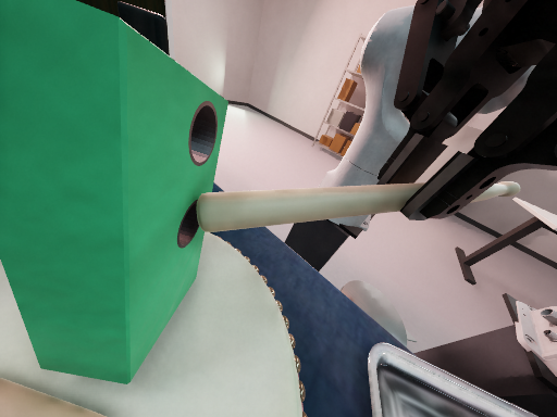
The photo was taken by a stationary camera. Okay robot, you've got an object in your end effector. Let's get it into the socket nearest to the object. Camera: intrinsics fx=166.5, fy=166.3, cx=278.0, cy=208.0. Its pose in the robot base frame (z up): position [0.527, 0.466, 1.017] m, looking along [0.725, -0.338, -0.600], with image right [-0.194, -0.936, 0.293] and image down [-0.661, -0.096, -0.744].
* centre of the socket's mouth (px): [192, 223]
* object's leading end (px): [198, 213]
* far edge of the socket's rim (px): [199, 224]
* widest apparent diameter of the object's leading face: 36 px
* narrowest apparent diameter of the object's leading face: 6 px
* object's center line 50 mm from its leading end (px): [308, 204]
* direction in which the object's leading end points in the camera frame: [-0.95, 0.08, -0.30]
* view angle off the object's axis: 82 deg
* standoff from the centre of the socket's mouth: 2.9 mm
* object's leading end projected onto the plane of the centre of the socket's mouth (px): [191, 211]
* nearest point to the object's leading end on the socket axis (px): [198, 225]
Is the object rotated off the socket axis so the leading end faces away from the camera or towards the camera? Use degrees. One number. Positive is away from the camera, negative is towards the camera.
-8
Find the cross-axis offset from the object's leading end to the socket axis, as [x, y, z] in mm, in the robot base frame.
[0.1, 0.0, -7.1]
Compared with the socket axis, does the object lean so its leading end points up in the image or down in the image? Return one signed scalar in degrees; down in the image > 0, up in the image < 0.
23
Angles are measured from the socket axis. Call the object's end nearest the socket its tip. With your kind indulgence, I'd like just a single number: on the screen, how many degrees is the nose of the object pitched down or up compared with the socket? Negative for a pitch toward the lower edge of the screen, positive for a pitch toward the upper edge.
-23°
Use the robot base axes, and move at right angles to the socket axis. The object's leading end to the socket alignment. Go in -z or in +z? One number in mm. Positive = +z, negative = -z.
-7.1
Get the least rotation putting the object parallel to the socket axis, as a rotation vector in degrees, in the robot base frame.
[9, -3, -23]
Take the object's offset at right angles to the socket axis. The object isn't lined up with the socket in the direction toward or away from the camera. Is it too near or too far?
Too near
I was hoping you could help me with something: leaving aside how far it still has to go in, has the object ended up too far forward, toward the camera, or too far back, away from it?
forward
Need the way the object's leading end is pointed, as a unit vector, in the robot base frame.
[-0.08, 0.98, -0.16]
